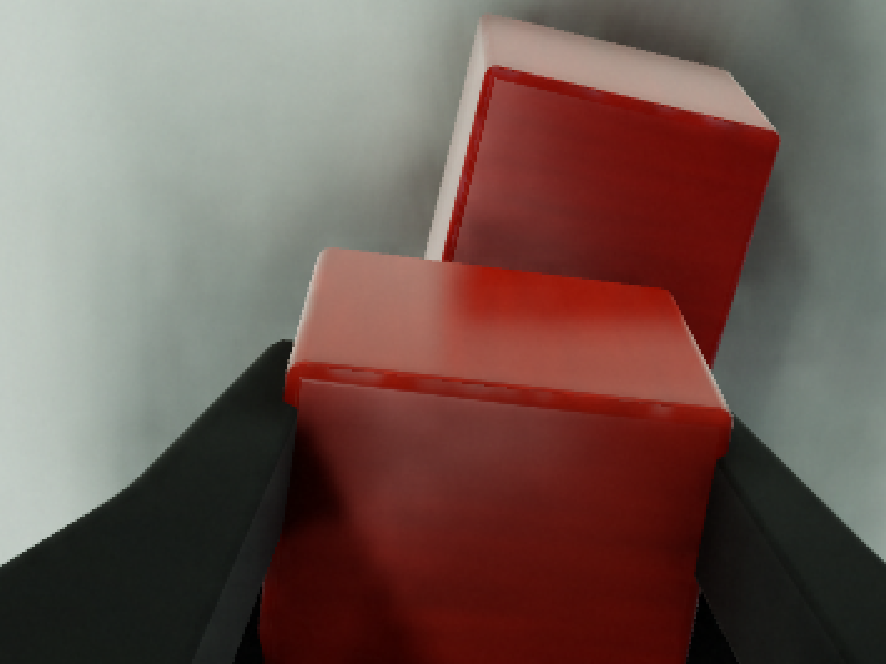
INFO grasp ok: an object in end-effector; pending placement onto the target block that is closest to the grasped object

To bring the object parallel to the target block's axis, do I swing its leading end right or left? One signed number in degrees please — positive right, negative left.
0.9

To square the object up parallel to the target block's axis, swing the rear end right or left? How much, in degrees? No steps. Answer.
0.9° left

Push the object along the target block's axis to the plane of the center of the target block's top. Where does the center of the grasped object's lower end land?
(472, 343)

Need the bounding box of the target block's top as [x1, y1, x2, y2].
[417, 64, 787, 414]

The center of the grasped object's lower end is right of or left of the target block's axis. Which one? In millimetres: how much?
14.5 mm left

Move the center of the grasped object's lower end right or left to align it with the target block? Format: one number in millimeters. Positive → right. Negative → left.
14.5

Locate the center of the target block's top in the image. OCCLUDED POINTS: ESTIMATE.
(599, 247)

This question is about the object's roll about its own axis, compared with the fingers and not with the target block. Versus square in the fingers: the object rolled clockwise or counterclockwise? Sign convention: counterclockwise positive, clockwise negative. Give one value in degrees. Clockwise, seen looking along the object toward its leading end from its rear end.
0.6

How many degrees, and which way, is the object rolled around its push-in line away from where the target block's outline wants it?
5.0° counterclockwise.

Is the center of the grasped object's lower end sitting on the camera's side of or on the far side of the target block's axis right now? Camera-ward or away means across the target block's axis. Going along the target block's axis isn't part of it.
far side

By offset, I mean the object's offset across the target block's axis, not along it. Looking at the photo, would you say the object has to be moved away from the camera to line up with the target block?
No

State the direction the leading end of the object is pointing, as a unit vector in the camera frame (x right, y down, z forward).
[-0.11, -0.29, 0.95]

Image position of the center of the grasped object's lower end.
(476, 429)

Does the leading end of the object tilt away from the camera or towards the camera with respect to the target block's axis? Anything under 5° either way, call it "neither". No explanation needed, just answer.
neither

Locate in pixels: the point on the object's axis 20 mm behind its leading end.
(482, 526)

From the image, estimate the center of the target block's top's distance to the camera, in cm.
15.5 cm

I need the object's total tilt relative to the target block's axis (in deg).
3.0
